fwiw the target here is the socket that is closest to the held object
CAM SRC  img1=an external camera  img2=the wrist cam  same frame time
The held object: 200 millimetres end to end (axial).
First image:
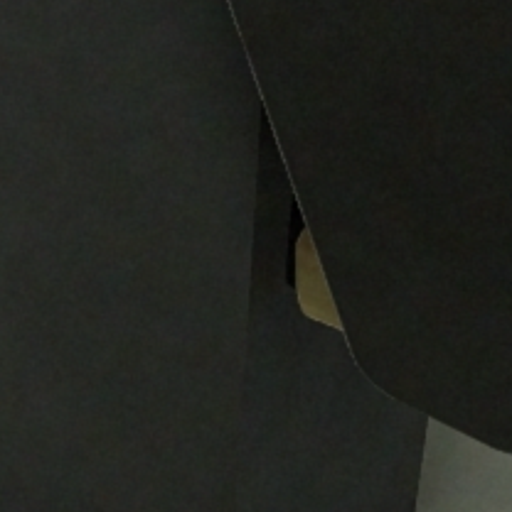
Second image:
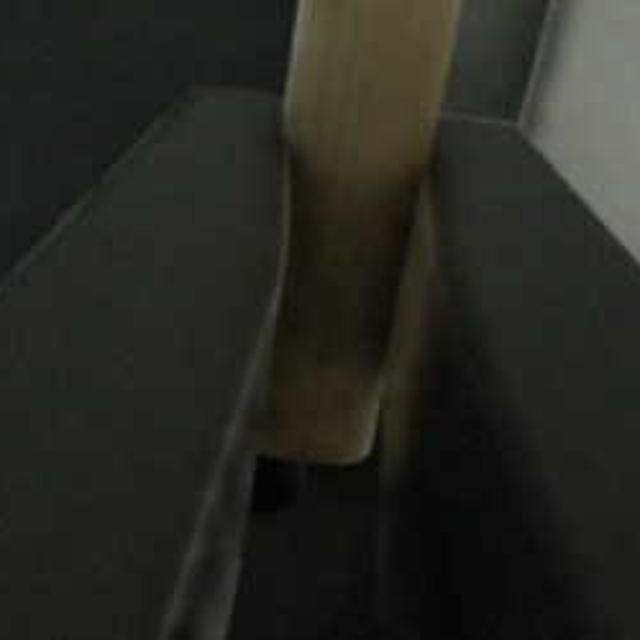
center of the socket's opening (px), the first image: x=327, y=211
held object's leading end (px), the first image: x=322, y=254
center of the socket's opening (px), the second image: x=215, y=444
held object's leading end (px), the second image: x=306, y=417
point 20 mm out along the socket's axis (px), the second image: x=223, y=94
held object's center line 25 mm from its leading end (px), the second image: x=377, y=11
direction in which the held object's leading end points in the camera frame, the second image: [-0.09, 0.73, 0.68]
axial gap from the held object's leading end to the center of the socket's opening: 2.1 mm
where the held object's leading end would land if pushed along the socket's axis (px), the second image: x=304, y=451
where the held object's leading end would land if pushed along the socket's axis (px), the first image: x=288, y=239

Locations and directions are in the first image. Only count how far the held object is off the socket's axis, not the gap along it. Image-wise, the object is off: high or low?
Low

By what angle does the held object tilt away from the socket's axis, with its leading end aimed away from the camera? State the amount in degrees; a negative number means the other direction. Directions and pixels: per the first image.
7.4

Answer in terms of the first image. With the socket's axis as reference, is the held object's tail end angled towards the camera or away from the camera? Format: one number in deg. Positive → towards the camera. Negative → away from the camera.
7.4

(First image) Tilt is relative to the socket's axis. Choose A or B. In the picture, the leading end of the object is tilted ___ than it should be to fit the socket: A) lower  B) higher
A

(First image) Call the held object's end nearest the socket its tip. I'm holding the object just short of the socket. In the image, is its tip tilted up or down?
Down

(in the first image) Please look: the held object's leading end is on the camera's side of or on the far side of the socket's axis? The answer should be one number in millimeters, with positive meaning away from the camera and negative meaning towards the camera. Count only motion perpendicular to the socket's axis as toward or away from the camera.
-3.2

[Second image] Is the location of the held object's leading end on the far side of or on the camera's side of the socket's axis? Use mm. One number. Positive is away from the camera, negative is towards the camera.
-0.2

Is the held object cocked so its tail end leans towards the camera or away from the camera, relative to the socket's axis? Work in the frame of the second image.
towards

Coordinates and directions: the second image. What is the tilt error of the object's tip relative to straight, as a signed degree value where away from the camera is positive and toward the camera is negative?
+6.7°
